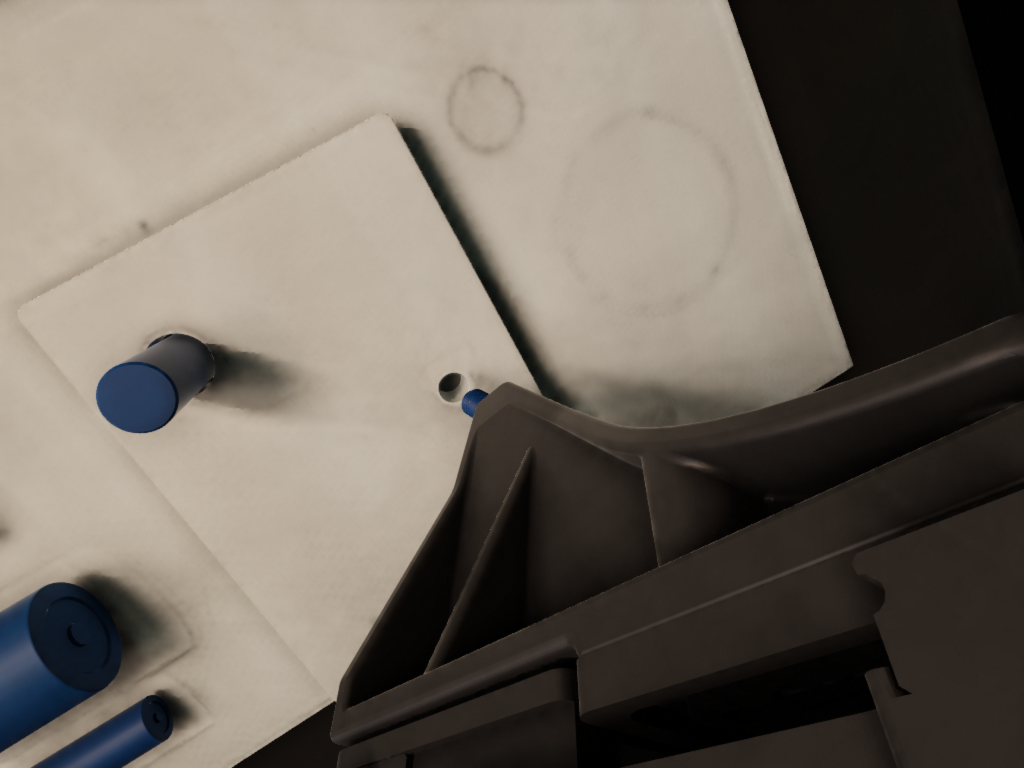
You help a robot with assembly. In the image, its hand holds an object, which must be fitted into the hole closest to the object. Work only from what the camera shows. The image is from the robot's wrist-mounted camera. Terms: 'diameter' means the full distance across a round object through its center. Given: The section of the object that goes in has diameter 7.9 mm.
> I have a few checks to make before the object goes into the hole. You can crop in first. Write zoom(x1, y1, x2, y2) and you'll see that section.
zoom(390, 340, 500, 450)
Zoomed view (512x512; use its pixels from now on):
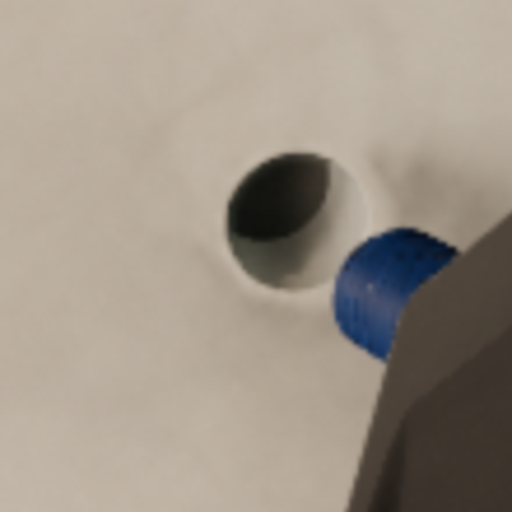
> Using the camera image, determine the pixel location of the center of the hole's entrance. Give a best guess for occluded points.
[297, 222]
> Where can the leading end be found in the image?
[392, 289]
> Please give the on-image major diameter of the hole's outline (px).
141
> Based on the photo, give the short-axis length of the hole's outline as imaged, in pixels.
133
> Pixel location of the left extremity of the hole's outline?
[227, 226]
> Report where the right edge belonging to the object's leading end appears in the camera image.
[454, 282]
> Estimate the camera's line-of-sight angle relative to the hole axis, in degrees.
16.1
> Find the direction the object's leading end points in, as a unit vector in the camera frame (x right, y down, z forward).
[-0.45, -0.20, 0.87]
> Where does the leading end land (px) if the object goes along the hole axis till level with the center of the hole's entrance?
[352, 237]
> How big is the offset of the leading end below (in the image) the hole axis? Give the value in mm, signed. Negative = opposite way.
1
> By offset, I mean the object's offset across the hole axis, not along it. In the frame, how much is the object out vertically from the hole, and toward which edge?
1 mm, toward the bottom edge
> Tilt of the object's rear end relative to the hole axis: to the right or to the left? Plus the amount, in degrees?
Hard to tell from this view: somewhere between 0.0° and 31.0° right. A closer look or another angle would help.
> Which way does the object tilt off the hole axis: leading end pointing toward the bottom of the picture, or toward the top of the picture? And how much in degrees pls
Hard to tell from this view: probably between 8.0° up and 23.0° down. I'd look again from closer, or from another side.
